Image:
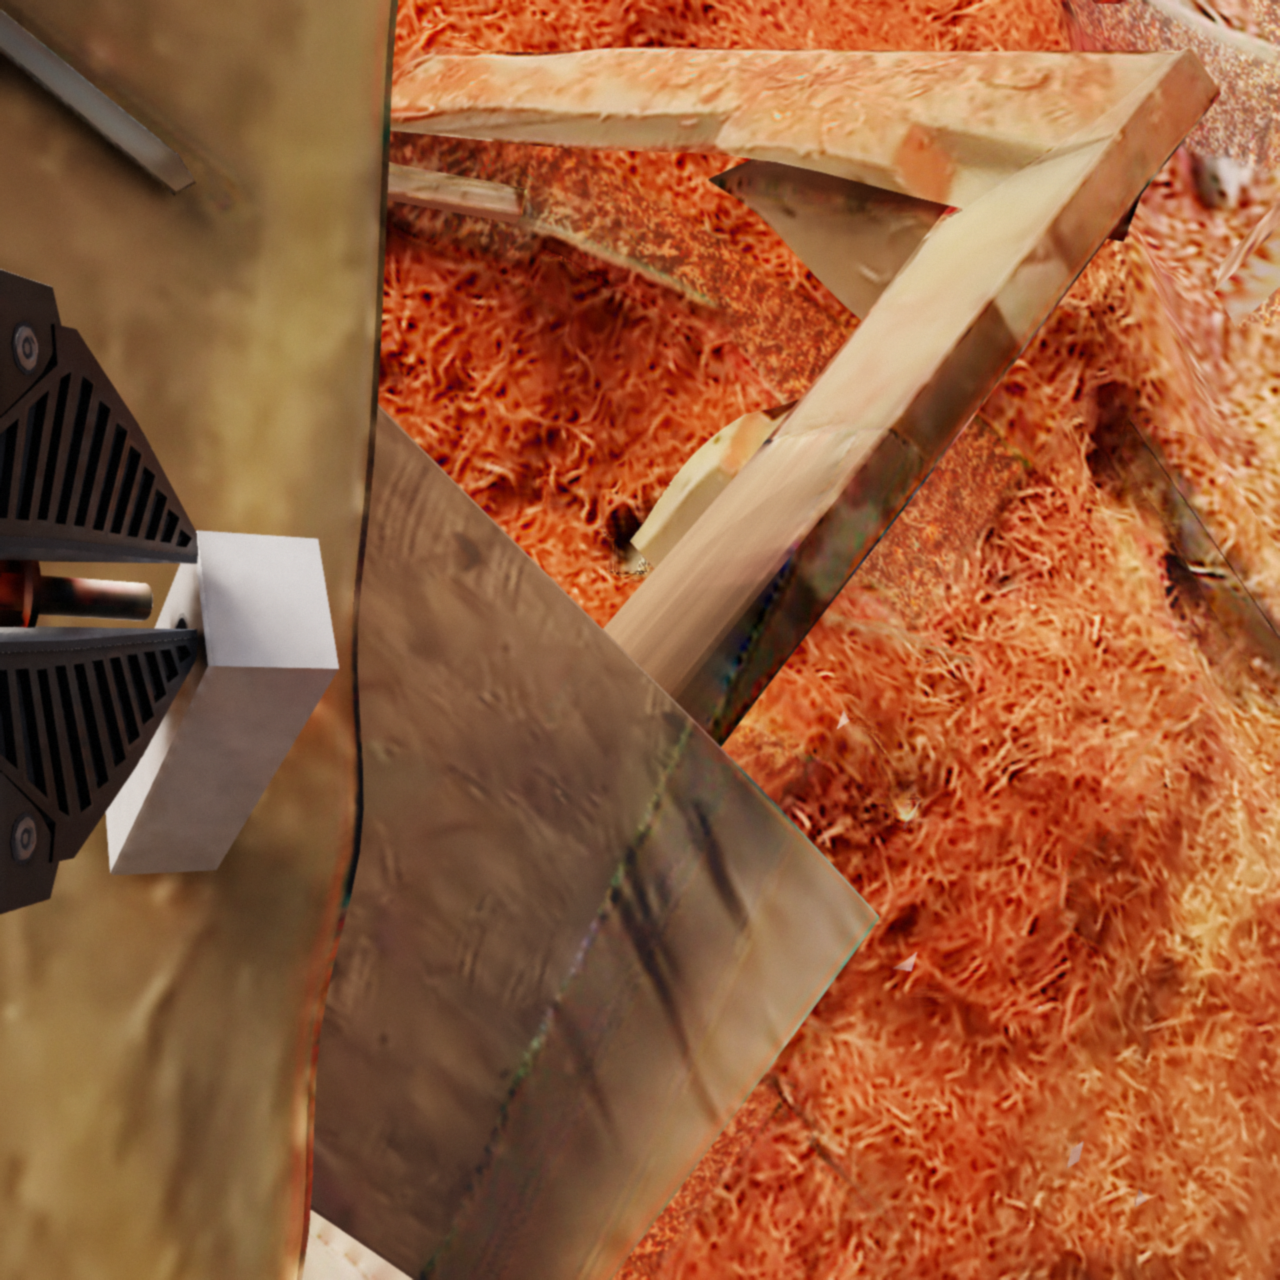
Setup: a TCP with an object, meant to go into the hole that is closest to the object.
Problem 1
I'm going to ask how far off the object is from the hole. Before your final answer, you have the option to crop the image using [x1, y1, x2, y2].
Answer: [0, 480, 260, 740]
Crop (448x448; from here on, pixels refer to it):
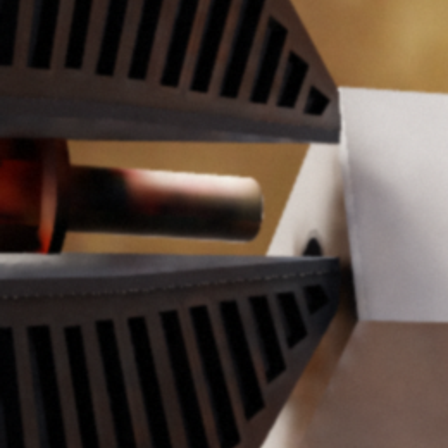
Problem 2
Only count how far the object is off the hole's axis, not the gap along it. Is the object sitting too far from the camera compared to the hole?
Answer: Yes
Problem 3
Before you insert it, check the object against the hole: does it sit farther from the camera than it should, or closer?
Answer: Farther
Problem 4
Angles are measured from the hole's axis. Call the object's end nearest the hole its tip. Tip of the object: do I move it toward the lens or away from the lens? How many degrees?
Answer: Toward the lens, 8°
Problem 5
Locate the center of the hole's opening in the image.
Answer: (310, 293)
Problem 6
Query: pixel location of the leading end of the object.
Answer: (254, 210)
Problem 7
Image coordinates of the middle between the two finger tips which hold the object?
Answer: (173, 198)
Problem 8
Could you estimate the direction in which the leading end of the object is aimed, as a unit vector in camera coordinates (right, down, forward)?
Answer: [0.78, 0.03, 0.62]
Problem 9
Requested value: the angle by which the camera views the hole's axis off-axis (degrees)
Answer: 77°
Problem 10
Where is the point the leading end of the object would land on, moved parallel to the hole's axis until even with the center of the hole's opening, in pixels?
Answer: (301, 212)
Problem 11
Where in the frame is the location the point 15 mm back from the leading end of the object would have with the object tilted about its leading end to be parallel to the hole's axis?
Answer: (69, 202)
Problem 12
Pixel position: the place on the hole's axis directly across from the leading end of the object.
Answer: (263, 291)
